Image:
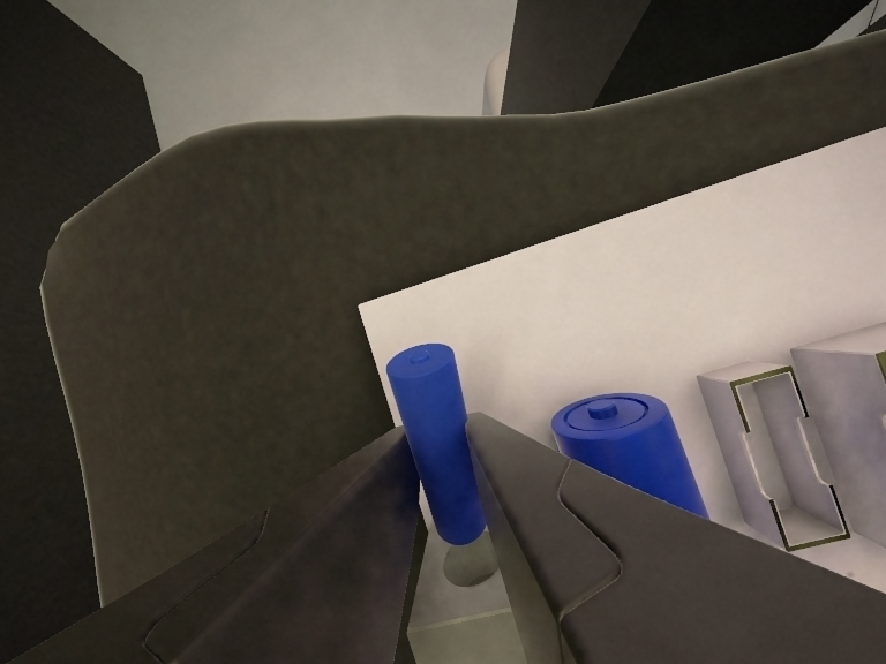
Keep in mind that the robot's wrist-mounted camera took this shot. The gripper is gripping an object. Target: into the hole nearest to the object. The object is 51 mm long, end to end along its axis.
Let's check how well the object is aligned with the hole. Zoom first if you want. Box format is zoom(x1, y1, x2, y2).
zoom(260, 300, 620, 660)
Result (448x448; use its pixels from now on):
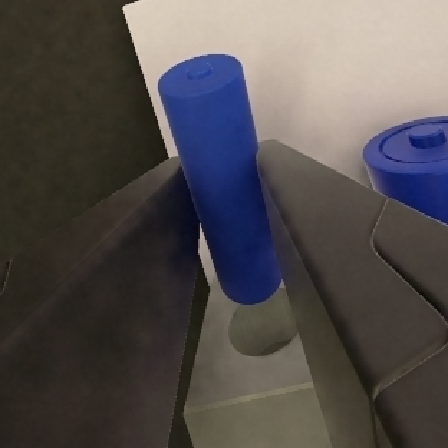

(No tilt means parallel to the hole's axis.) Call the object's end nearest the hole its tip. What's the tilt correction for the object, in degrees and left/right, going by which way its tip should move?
2° right

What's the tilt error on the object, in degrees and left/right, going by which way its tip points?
2° left

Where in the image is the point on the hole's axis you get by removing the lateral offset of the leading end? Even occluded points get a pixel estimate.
[250, 271]

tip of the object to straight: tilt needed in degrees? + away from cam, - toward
-23°

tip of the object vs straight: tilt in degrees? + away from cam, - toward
+23°

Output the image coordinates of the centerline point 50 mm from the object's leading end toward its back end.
[198, 71]

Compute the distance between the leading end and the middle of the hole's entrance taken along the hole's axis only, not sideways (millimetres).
11 mm

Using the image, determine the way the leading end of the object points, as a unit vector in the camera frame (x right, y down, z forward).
[0.20, 0.91, 0.36]

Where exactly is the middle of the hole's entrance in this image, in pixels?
[265, 318]

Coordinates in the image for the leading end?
[251, 271]

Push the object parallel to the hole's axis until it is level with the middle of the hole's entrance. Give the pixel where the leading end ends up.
[266, 317]

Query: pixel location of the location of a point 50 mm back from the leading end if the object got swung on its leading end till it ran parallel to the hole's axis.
[179, 55]
